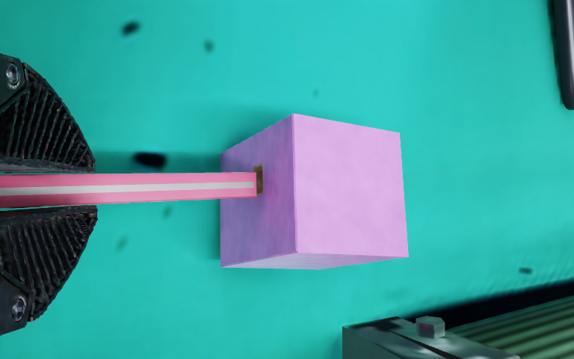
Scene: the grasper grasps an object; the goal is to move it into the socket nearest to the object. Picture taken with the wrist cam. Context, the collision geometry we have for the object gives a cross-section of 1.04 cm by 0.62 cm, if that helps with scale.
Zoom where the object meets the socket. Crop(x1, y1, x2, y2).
crop(160, 140, 300, 280)
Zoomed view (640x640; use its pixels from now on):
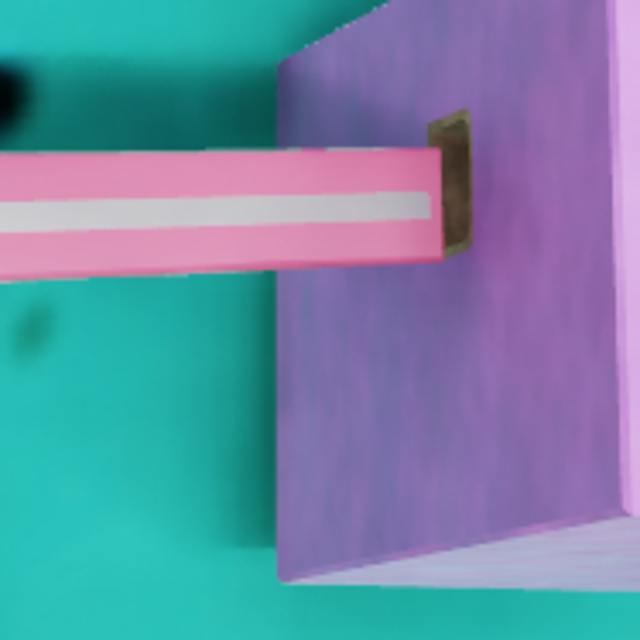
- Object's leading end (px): (425, 205)
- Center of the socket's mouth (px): (450, 185)
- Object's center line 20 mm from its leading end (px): (242, 210)
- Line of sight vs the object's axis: 52 degrees
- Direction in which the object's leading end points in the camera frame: [0.75, -0.02, 0.66]
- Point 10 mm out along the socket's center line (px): (354, 174)
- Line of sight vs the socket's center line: 61 degrees

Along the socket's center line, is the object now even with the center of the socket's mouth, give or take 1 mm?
No
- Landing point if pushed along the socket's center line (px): (472, 210)

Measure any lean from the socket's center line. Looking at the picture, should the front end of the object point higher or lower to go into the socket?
lower

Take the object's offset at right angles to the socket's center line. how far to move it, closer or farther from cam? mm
farther, 4.8 mm

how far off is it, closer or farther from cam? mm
closer, 4.8 mm

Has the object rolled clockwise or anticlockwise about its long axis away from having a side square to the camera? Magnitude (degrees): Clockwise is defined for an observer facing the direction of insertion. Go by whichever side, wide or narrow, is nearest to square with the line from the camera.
0 degrees

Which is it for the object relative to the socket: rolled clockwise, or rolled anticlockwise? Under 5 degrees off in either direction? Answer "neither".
Clockwise

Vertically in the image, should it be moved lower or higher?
Higher

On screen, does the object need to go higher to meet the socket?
Yes

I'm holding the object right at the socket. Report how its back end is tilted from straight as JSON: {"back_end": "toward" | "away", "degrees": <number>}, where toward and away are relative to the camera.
{"back_end": "toward", "degrees": 10}

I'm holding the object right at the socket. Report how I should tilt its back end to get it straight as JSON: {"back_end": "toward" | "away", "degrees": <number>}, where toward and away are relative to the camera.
{"back_end": "away", "degrees": 10}
